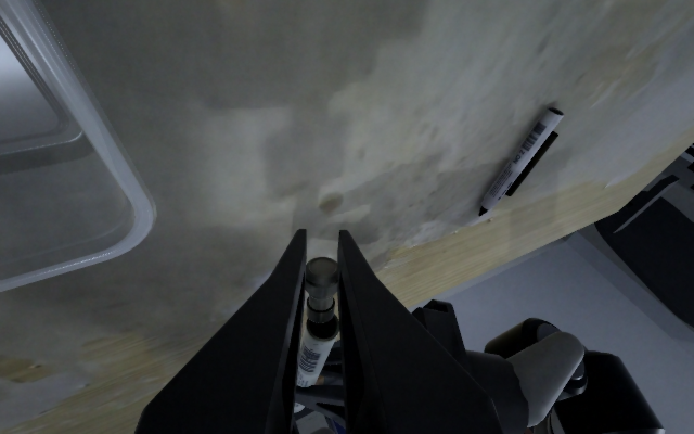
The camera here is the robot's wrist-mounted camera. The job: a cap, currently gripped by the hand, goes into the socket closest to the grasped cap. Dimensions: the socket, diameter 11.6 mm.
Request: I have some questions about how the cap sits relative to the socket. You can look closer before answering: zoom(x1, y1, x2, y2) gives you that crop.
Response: zoom(260, 230, 380, 350)
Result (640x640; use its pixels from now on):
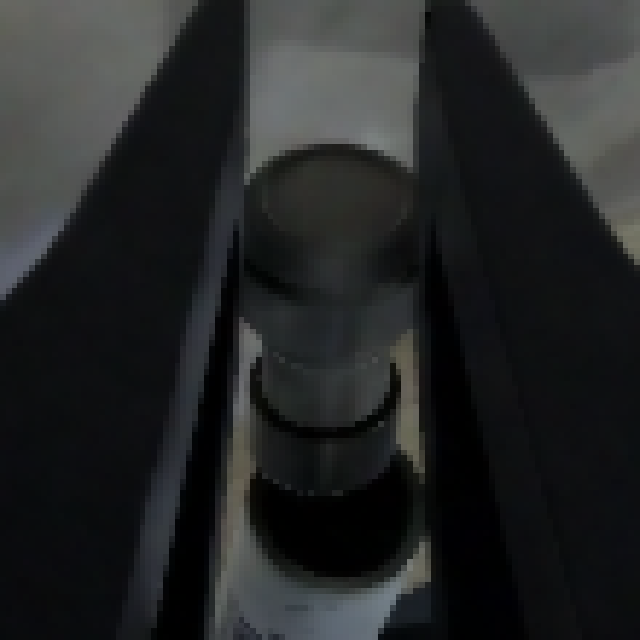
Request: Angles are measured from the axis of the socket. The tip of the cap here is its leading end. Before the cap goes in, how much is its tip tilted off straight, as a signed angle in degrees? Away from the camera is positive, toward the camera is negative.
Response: -13°
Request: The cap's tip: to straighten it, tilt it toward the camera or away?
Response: Away, by 13°.
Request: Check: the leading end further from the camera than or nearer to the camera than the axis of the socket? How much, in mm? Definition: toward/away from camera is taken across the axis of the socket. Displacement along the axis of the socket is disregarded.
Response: Further, 1.3 mm
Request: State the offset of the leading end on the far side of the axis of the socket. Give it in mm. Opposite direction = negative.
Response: 1.3
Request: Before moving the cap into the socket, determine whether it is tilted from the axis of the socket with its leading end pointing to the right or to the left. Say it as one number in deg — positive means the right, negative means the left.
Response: 11
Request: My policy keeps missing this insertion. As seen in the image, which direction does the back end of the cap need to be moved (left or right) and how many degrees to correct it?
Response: Right, 11 degrees
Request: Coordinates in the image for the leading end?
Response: [321, 439]
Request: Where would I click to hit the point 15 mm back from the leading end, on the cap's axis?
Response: [330, 295]
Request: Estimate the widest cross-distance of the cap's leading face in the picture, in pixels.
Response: 151 px
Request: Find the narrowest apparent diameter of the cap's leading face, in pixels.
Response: 114 px
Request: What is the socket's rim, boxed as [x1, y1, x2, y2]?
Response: [262, 431, 413, 576]
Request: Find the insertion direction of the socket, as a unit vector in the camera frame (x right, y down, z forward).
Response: [-0.22, 0.68, 0.70]
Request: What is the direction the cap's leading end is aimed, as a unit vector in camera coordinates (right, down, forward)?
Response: [-0.08, 0.86, 0.51]
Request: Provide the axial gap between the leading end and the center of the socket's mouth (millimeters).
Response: 6.0 mm
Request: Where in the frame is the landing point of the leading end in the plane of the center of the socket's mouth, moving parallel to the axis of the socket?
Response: [309, 475]
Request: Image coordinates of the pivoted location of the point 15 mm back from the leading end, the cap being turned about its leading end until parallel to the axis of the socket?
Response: [354, 340]
